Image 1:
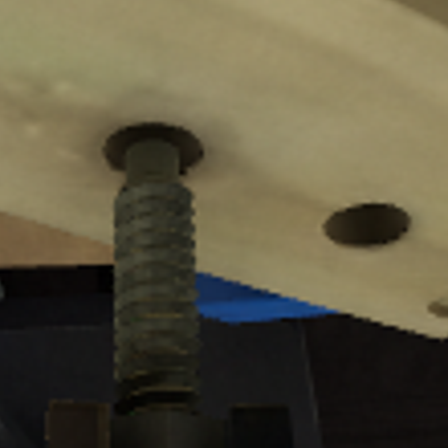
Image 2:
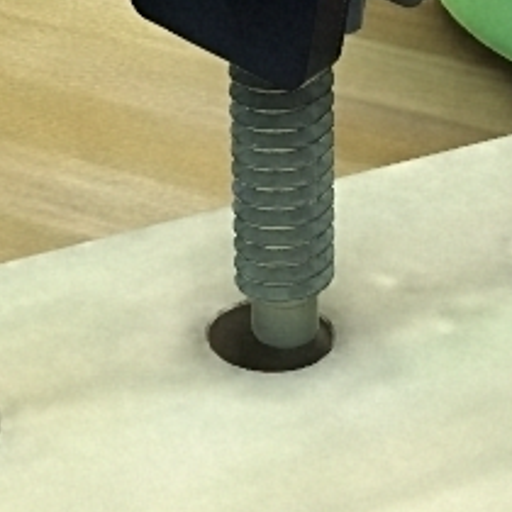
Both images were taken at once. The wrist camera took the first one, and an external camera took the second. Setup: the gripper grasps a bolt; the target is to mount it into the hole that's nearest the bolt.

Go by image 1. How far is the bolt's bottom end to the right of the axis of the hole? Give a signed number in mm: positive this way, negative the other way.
-0.1
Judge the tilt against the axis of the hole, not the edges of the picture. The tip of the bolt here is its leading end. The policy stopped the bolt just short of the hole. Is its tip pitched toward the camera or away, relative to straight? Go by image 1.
Its tip is pitched toward the camera.
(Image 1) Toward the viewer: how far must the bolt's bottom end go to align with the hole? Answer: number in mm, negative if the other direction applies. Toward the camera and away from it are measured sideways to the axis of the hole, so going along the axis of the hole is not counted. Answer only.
-1.9
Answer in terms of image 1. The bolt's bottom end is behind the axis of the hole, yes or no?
No
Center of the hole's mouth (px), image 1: (152, 152)
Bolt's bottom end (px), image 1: (151, 151)
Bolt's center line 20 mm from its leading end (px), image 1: (155, 281)
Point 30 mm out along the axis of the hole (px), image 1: (152, 347)
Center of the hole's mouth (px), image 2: (270, 334)
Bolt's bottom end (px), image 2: (285, 331)
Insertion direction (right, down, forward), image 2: [0.06, 0.84, 0.54]
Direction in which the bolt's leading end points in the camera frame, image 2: [0.10, 0.84, 0.54]
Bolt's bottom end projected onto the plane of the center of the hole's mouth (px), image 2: (285, 339)
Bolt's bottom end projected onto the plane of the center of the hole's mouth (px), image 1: (151, 145)
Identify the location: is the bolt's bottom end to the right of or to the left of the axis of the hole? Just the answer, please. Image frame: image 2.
Right
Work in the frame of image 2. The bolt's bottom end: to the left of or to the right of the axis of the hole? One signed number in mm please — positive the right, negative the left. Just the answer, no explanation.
1.7
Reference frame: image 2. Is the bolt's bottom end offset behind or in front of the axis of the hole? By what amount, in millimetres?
In front, 0.9 mm
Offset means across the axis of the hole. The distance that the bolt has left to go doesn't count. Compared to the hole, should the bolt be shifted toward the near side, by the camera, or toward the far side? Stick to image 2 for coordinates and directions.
Toward the far side, 0.9 mm.
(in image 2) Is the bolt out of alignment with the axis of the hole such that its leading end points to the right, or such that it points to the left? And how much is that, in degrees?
Right, 2°
